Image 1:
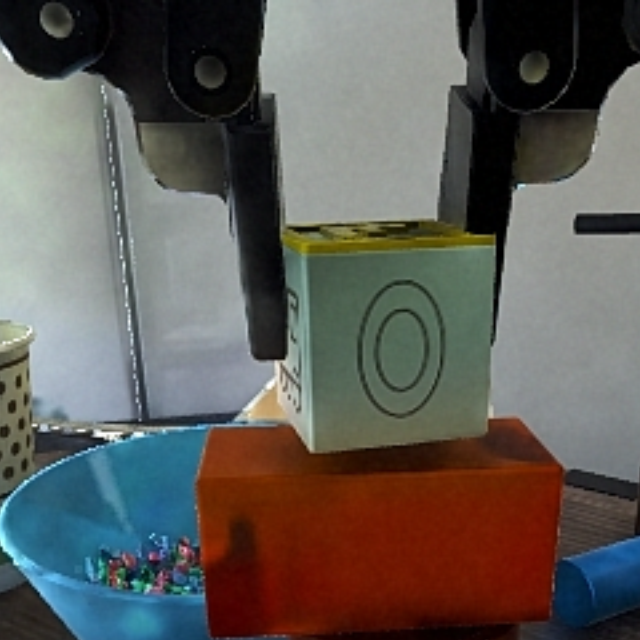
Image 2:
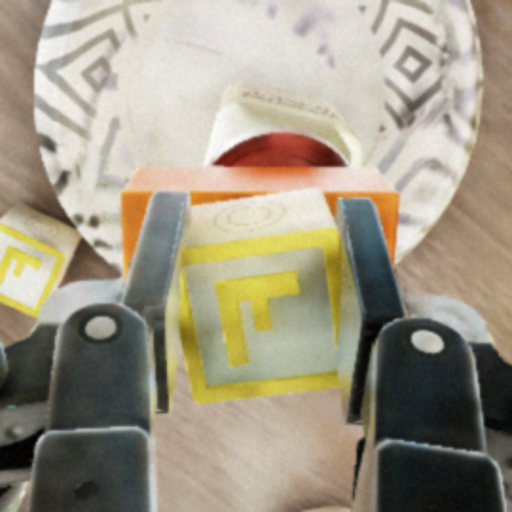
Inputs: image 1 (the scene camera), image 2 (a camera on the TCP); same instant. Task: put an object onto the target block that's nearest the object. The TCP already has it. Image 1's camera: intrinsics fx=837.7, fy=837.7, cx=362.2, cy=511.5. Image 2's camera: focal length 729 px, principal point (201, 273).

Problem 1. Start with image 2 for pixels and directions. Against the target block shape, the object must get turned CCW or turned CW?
CW
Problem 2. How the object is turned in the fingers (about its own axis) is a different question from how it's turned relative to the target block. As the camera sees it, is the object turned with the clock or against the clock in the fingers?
against
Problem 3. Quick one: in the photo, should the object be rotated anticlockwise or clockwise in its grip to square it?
It should be rotated clockwise in its grip.
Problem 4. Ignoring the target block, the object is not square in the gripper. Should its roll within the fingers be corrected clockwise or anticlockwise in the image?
Clockwise
